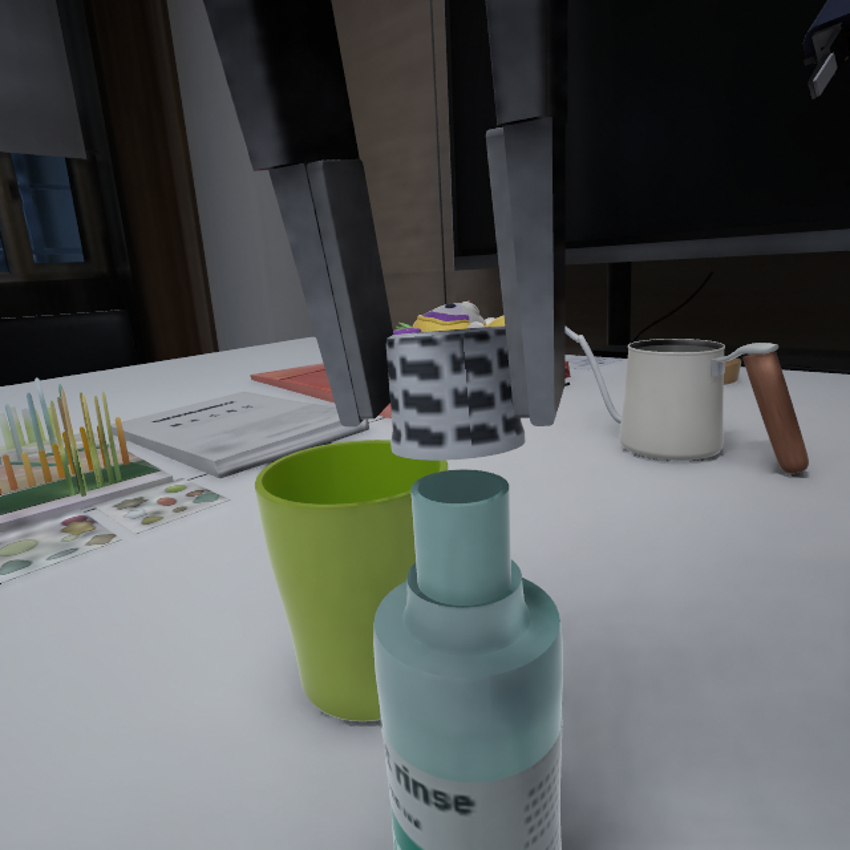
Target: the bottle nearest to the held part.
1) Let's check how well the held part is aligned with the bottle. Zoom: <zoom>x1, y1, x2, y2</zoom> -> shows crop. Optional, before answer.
<zoom>340, 250, 650, 560</zoom>
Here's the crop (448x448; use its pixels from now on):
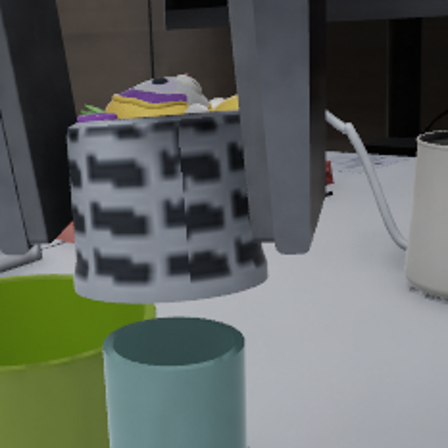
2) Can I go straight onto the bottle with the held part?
No. Tilt the held part's top 6° closer to the camera, pivoting on its bottom. Shift the held part 3.4 mm closer to the camera. Then guide it straight on.
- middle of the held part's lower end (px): [170, 280]
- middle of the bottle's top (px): [173, 341]
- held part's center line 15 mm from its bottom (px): [162, 175]
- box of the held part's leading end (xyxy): [75, 261, 267, 304]
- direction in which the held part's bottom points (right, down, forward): [0.08, 0.98, 0.17]
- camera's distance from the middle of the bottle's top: 11.8 cm
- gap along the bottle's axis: 7.9 mm
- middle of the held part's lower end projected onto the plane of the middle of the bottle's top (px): [173, 332]
